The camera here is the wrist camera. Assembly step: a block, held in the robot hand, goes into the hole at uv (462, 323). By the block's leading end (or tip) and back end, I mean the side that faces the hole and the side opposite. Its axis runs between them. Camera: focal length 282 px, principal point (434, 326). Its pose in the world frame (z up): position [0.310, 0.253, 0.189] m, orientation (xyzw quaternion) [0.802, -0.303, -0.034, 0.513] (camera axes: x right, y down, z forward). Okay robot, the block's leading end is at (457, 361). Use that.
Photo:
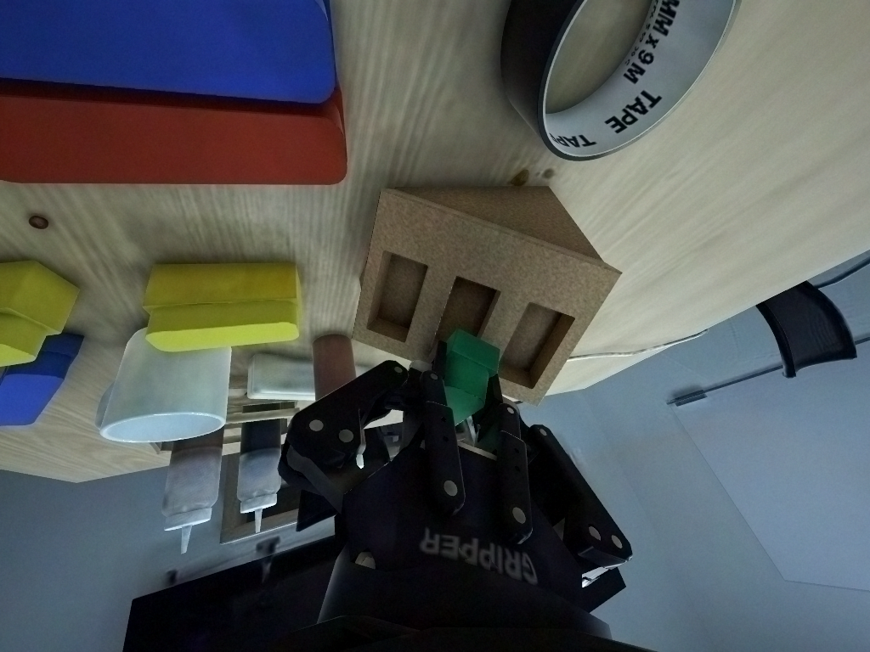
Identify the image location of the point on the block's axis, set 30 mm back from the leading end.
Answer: (448, 398)
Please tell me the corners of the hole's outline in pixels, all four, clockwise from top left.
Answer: (455, 275), (501, 291), (468, 366), (428, 351)
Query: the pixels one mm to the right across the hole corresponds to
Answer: 1.4
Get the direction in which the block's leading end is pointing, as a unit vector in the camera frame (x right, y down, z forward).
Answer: [0.24, -0.71, 0.66]
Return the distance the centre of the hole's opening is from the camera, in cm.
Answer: 20.3 cm
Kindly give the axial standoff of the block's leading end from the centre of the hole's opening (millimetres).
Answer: 14.2 mm
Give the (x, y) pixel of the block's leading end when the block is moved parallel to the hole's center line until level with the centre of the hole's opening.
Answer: (459, 351)
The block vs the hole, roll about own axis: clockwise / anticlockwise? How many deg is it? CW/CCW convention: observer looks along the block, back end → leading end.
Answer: clockwise, 11 degrees
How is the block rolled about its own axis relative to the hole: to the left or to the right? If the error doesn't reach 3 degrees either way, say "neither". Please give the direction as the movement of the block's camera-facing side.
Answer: right
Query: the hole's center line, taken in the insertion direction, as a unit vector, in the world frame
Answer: [0.00, -0.69, -0.72]
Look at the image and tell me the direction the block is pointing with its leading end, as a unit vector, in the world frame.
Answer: [0.27, -0.46, -0.85]
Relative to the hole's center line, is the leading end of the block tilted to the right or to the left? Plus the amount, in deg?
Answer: right, 2 degrees
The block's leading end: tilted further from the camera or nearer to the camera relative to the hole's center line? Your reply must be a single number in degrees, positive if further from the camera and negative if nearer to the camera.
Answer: -22
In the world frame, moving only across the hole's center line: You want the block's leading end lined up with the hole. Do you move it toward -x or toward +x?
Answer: +x
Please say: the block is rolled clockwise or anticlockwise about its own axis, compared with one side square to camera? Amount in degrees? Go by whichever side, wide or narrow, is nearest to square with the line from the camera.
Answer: clockwise, 19 degrees
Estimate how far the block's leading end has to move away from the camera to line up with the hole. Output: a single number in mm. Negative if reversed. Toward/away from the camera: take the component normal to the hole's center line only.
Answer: -23.1
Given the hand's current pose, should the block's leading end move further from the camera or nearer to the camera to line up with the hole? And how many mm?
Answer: nearer, 23.1 mm
